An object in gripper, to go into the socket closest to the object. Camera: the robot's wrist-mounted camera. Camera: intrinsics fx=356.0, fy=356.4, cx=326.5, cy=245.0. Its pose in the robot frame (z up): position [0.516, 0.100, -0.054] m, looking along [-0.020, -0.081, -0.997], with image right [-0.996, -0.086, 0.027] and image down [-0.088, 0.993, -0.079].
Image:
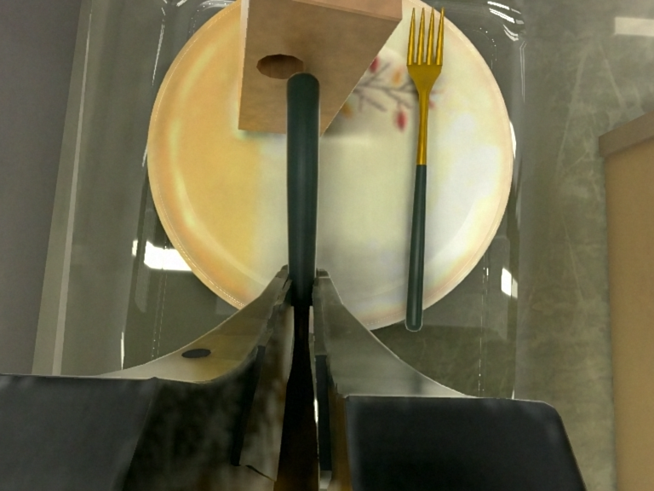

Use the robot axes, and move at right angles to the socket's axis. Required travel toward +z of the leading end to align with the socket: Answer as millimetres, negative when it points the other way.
+2.3

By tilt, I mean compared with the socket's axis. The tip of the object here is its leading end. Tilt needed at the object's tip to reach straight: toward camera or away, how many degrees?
Toward, 3°

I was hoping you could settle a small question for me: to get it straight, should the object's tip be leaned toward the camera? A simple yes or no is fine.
Yes

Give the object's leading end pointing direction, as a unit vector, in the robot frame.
[0.08, -0.99, -0.06]

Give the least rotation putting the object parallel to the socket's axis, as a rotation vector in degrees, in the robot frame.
[-3, 0, 1]

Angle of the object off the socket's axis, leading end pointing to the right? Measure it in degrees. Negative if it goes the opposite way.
+1
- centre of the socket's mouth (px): (281, 67)
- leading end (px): (303, 76)
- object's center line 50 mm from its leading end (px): (302, 199)
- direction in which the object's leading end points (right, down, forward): [0.00, -0.99, 0.14]
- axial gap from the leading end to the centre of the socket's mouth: 2.3 mm
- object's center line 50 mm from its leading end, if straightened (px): (304, 201)
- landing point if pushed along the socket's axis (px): (303, 70)
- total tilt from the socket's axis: 4 degrees
